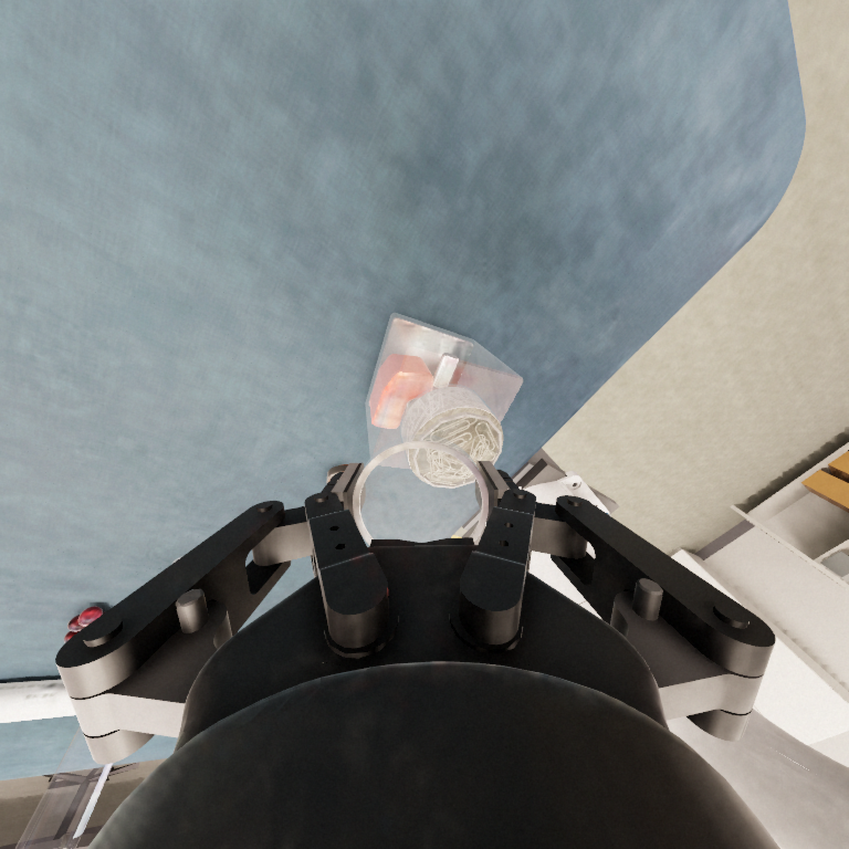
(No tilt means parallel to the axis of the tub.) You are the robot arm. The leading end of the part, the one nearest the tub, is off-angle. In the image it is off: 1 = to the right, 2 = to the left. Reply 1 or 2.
1
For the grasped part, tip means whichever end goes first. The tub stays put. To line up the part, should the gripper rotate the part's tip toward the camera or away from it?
Rotate the tip 22.9° toward the camera.
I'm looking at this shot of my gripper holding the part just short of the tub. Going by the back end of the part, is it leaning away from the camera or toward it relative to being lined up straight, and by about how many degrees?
Toward the camera, 22.9°
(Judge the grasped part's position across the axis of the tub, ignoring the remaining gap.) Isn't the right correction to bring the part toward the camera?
No
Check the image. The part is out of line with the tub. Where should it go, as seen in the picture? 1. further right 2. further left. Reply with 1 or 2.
1
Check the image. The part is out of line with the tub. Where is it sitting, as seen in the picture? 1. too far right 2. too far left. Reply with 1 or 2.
2
